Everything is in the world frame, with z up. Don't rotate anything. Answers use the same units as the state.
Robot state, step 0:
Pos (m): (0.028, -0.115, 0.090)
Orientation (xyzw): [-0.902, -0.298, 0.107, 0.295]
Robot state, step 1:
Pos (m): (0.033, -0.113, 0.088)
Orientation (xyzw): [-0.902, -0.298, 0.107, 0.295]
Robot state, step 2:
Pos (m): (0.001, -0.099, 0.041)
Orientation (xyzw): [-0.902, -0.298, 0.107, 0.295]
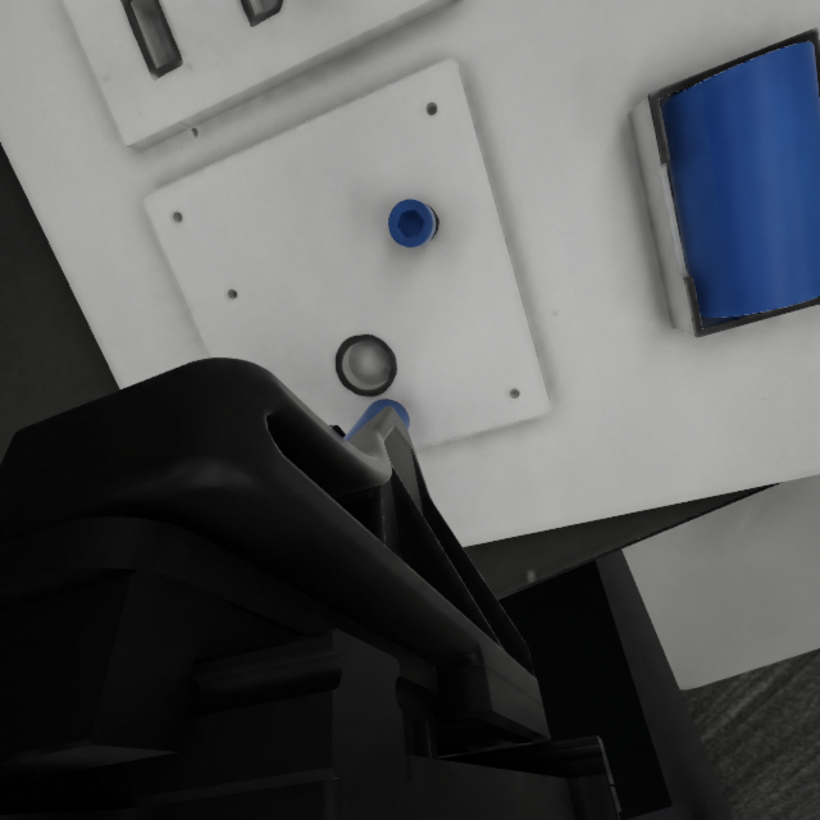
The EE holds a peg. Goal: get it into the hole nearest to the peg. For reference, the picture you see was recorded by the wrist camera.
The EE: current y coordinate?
-0.099 m
